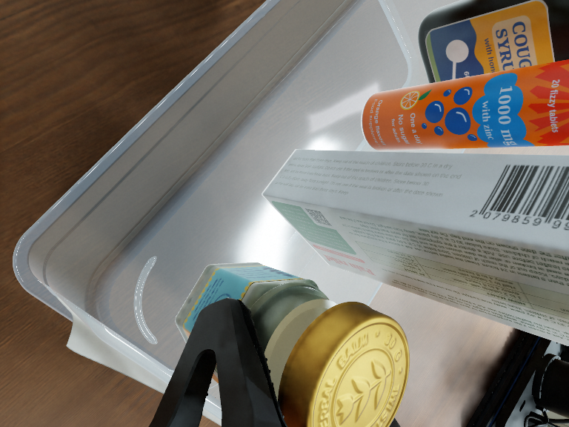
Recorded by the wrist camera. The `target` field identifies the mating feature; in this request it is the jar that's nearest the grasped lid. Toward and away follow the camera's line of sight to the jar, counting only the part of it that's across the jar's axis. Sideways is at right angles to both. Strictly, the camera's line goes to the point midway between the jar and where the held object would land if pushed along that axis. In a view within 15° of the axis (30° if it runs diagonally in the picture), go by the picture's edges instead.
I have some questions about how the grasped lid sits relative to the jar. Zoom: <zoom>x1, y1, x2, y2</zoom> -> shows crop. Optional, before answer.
<zoom>210, 207, 430, 427</zoom>
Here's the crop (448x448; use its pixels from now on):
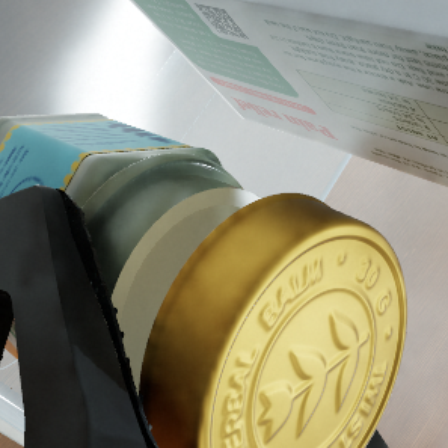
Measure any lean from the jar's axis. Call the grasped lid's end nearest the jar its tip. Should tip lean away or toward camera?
away
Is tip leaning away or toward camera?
toward
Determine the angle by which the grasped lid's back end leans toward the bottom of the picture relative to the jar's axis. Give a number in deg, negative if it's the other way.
2
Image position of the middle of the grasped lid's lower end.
(256, 338)
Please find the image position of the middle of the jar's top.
(207, 310)
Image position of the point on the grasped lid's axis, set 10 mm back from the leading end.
(314, 374)
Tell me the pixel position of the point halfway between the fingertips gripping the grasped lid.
(159, 234)
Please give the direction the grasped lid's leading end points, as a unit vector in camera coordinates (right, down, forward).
[-0.63, -0.15, 0.76]
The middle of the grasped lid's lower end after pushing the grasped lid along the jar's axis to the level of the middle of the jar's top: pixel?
(207, 311)
